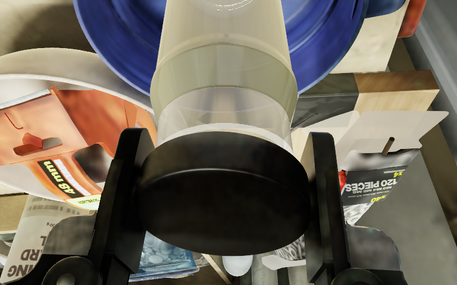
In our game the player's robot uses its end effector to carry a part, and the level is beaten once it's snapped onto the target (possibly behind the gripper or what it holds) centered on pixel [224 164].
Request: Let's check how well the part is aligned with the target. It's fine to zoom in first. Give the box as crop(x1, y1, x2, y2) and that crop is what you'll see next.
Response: crop(100, 45, 340, 285)
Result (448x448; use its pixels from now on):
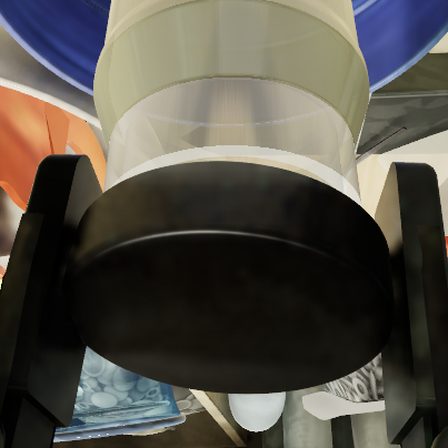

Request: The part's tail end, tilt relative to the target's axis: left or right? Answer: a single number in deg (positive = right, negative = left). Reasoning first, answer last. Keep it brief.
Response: Leading end at (231, 265)
10 mm back along its center line: (227, 320)
If it were straight, that would be at (231, 324)
The difference has a component of 4.6 px left
At about 6.59 px/mm, that's 4.6 / 6.59 = 0.7 mm
Its tail end leans asin(0.7 / 10) = 4° that way, so its leading end points right
=> -4

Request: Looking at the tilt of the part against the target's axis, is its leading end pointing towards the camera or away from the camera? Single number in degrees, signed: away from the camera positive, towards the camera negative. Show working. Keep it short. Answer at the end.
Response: If it were straight, the part would be seen about 64° from end-on
It's seen about 56° from end-on
Its tail end leans 64 - 56 = 8° towards the camera, so its leading end points away from the camera
=> 8

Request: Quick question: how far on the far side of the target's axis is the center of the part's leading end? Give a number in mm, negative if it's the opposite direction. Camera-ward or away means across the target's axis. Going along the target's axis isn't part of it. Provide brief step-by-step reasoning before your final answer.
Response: Leading end at (231, 265), target at (231, 223)
Gap along the axis ≈ 3.9 mm
Pushed straight on, it lands at (231, 243)
Its miss has a component of 20.6 px away from the camera
Scale that way ≈ 3.05 px/mm
Offset = 20.6 / 3.05 = 6.8 mm
=> 6.8
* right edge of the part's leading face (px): (387, 273)
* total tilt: 8 degrees
